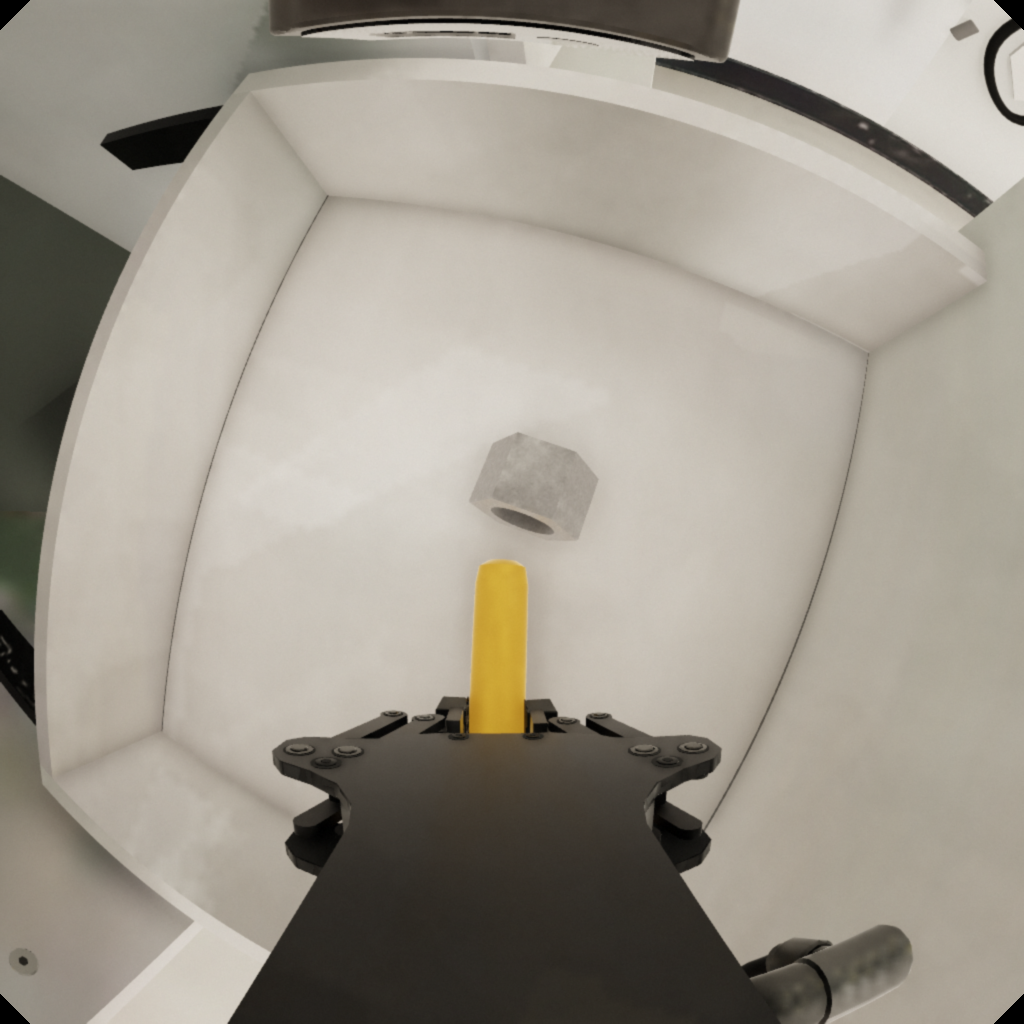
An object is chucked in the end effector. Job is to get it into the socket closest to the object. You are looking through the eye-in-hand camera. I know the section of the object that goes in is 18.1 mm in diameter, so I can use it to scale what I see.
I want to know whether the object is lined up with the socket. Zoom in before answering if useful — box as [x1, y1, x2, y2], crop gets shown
[330, 440, 660, 770]
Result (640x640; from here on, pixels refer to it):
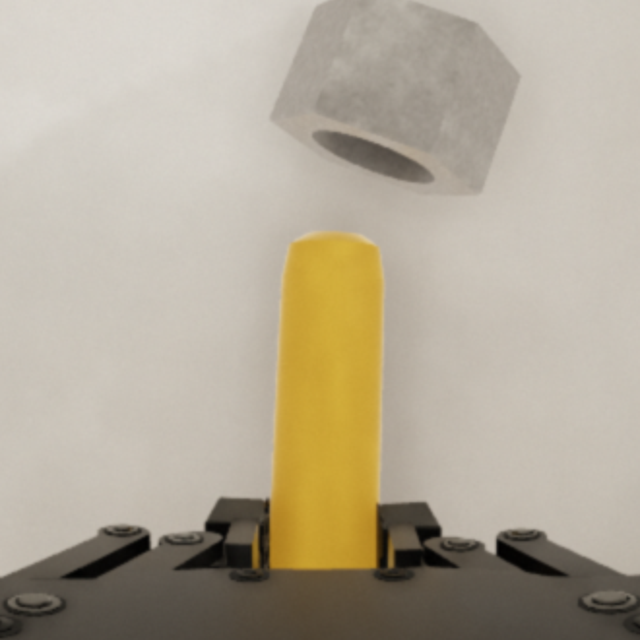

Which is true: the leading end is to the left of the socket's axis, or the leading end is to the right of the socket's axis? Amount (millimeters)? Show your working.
Leading end at x=334, y=235, socket at x=373, y=157
Gap along the axis ≈ 14.2 mm
Pushed straight in, it lands at x=363, y=161
Its miss has a component of 8.2 px to the left
Scale that way ≈ 5.7 px/mm
Offset = 8.2 / 5.7 = 1.4 mm
=> left, 1.4 mm

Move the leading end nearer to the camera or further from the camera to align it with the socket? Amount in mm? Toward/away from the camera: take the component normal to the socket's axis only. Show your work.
Leading end at x=334, y=235, socket at x=373, y=157
Gap along the axis ≈ 14.2 mm
Pushed straight in, it lands at x=363, y=161
Its miss has a component of 6.9 px further from the camera
Scale that way ≈ 1.18 px/mm
Offset = 6.9 / 1.18 = 5.8 mm
=> nearer, 5.8 mm
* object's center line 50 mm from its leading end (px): x=324, y=519
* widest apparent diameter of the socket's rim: 130 px
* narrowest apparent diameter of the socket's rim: 28 px
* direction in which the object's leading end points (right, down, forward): [0.03, -0.97, 0.24]
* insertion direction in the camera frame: [0.35, -0.91, 0.22]
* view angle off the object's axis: 82°
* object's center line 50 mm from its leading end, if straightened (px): x=232, y=500
